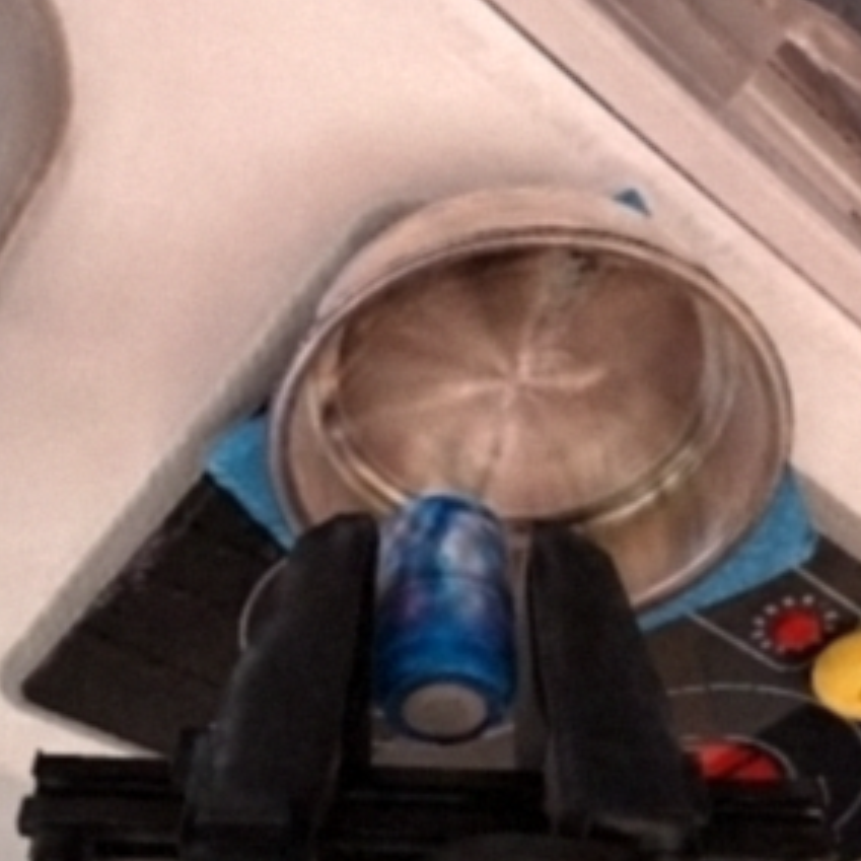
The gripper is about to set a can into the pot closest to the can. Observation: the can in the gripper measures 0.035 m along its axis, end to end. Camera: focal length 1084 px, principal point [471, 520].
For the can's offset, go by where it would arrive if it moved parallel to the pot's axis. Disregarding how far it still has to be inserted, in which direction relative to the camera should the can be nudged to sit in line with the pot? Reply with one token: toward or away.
away
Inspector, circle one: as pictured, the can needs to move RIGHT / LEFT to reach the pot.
Right
